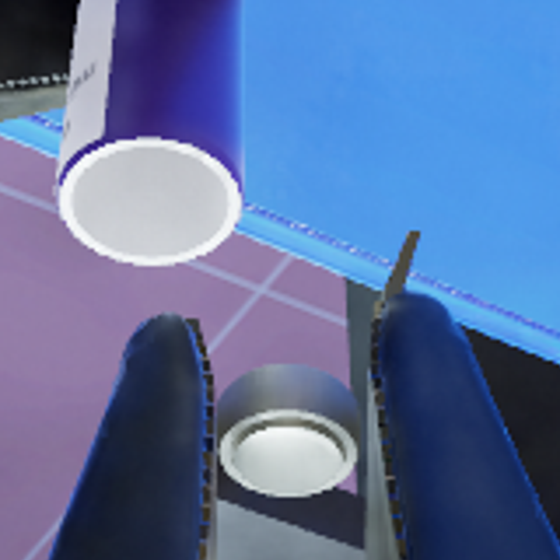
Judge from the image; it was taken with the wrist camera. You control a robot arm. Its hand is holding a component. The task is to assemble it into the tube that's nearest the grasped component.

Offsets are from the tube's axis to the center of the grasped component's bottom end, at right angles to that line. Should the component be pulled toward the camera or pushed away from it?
pulled
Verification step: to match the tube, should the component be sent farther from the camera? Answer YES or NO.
NO
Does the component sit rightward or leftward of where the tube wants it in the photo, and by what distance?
Rightward, 9.3 mm
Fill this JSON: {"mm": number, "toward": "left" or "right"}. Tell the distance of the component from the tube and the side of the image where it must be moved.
{"mm": 9.3, "toward": "left"}
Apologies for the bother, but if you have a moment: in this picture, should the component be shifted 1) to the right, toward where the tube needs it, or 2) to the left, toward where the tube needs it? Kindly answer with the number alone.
2
